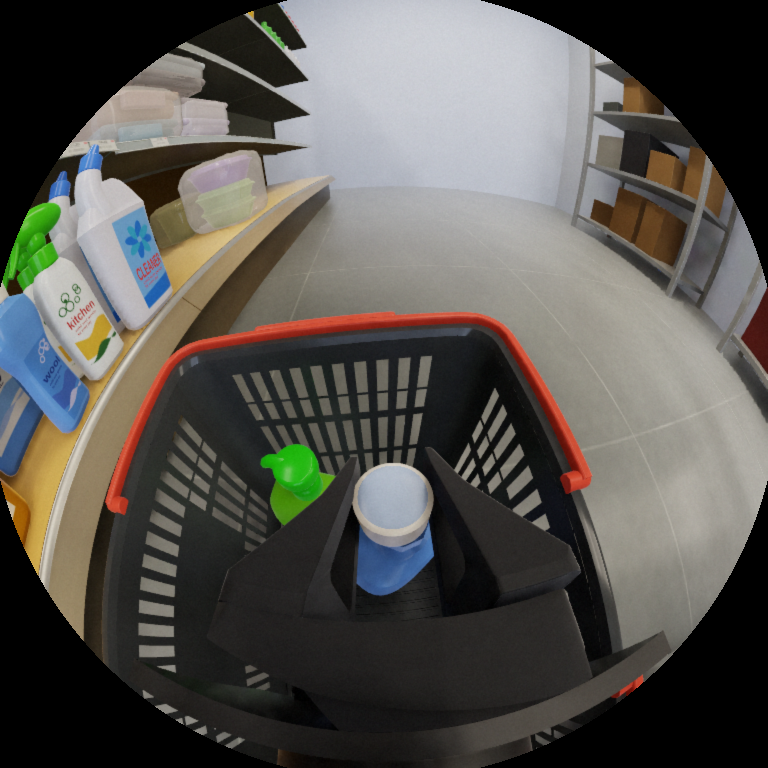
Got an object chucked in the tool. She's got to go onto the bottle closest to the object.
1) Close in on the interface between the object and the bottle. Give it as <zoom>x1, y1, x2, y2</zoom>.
<zoom>350, 460, 470, 580</zoom>
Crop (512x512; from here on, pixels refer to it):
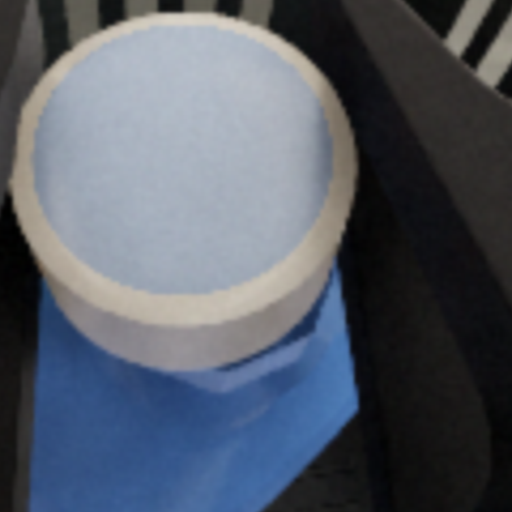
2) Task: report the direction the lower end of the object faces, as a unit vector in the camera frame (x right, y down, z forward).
[0.05, 0.71, 0.70]
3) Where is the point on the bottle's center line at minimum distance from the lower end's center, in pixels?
[223, 250]
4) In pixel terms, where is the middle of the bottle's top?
[222, 257]
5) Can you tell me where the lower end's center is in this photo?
[186, 231]
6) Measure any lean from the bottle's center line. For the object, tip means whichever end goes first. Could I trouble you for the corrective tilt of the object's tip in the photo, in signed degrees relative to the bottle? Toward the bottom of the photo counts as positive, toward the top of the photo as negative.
-3°
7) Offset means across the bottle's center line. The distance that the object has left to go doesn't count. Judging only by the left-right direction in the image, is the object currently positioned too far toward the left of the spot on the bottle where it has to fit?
Yes
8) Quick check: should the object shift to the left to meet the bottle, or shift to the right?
It should shift to the right.
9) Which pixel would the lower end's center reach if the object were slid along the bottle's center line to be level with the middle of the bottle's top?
[186, 239]
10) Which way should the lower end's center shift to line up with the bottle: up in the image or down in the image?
down
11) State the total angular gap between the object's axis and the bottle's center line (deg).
3°
